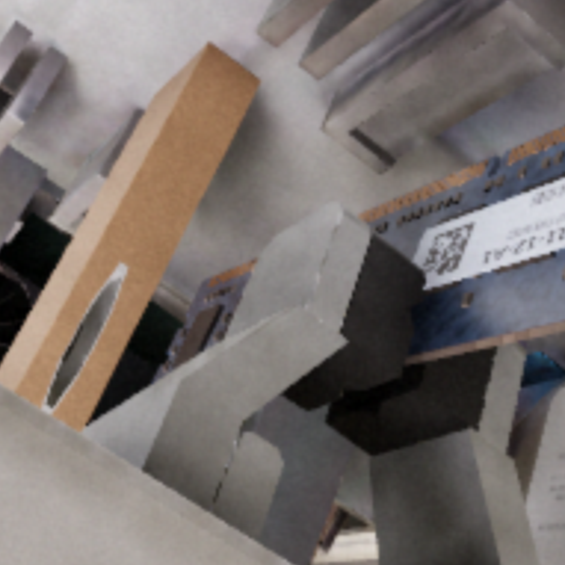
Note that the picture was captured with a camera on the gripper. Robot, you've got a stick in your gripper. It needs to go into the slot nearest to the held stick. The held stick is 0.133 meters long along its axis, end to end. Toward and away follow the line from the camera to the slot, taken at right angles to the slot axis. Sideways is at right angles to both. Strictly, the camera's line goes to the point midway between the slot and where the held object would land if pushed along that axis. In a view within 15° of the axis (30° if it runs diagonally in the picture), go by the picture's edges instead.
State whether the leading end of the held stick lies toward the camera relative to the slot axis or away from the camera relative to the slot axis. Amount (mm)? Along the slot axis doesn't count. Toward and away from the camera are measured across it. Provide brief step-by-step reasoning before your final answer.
Leading end at (171, 349), slot at (85, 337)
Gap along the axis ≈ 15.0 mm
Pushed straight in, it lands at (138, 366)
Its miss has a component of 32.2 px away from the camera
Scale that way ≈ 4.74 px/mm
Offset = 32.2 / 4.74 = 6.8 mm
=> away, 6.8 mm
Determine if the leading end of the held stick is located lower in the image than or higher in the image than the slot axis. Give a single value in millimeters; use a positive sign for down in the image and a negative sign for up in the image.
9.7
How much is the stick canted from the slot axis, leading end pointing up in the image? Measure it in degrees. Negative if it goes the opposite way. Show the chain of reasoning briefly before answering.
Leading end at (171, 349)
50 mm back along its center line: (329, 297)
If it were straight, that would be at (322, 275)
The difference has a component of 22.4 px down in the image
At about 7.03 px/mm, that's 22.4 / 7.03 = 3.2 mm
Its tail end leans asin(3.2 / 50) = 4° that way, so its leading end points up in the image
=> 4
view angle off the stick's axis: 28°
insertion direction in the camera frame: [-0.48, 0.26, 0.84]
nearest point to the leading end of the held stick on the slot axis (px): (116, 318)
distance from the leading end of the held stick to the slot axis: 11.9 mm
